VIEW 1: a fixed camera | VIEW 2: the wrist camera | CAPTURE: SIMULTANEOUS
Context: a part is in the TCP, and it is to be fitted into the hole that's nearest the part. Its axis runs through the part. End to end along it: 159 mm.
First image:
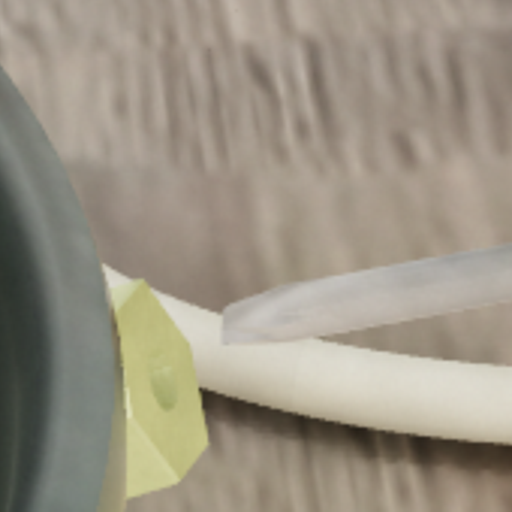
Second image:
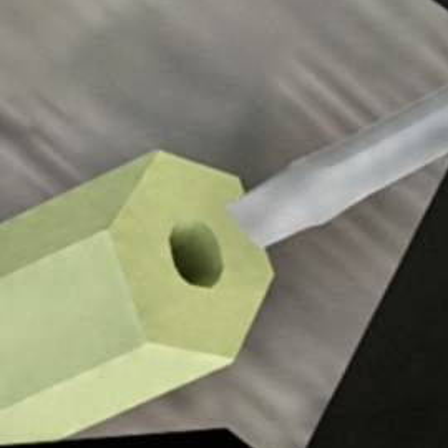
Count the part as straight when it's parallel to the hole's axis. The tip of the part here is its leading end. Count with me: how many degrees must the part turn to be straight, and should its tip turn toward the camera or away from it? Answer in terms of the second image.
7 degrees, away from the camera.

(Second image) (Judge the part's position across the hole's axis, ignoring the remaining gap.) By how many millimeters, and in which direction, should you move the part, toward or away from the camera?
3.5 mm away from the camera

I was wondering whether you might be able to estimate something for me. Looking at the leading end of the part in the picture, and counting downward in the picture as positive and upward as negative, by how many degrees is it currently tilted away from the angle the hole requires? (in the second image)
+3°

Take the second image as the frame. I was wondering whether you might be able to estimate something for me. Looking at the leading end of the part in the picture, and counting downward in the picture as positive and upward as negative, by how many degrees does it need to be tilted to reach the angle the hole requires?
-3°
